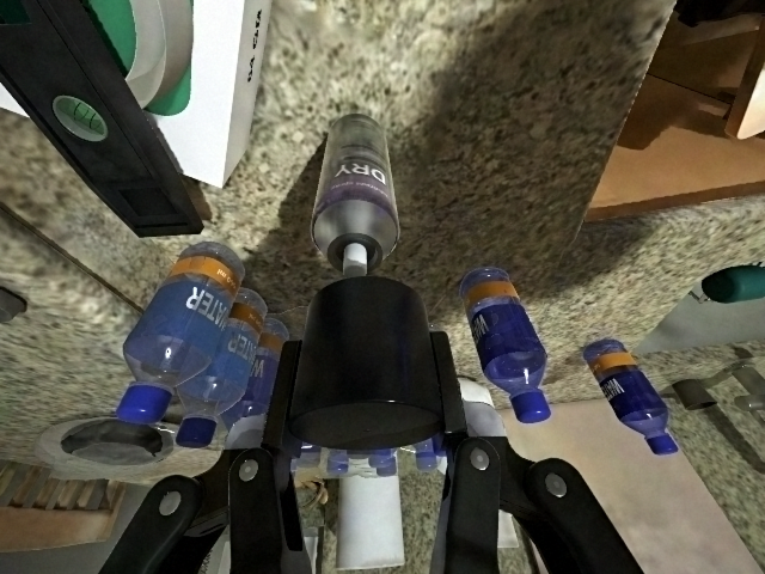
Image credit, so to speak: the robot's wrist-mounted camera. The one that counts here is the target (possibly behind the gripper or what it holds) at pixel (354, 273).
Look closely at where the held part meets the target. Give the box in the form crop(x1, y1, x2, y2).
crop(250, 220, 440, 410)
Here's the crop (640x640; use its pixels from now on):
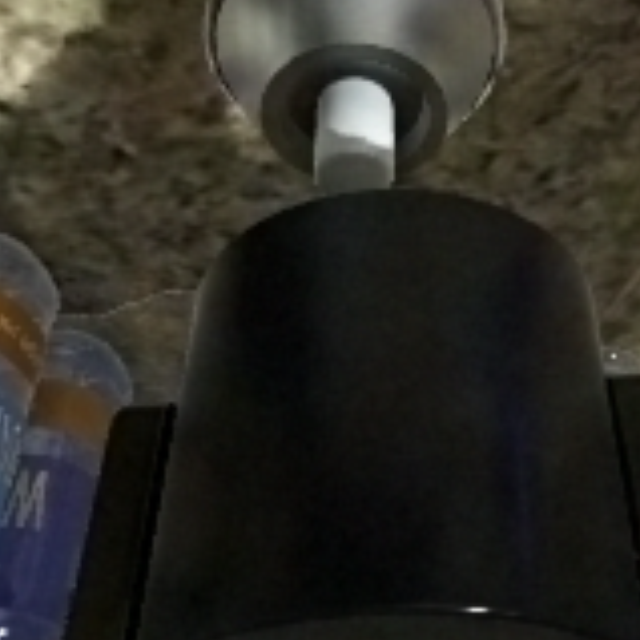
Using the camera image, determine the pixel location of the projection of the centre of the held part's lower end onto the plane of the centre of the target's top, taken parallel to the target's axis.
(393, 176)
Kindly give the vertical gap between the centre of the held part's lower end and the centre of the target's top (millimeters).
27.4
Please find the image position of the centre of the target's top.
(353, 181)
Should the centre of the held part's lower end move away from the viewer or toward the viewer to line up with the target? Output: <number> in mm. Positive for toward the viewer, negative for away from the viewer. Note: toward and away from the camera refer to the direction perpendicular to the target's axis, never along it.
-1.0
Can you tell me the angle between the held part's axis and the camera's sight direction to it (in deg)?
54
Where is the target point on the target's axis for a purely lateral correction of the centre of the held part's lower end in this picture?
(350, 329)
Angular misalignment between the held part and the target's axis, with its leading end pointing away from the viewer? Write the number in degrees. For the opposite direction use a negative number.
0
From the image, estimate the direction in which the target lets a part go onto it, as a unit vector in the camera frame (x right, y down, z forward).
[-0.05, -0.74, 0.67]
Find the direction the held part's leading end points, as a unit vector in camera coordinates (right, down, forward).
[-0.04, -0.74, 0.67]
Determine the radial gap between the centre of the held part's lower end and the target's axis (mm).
6.1
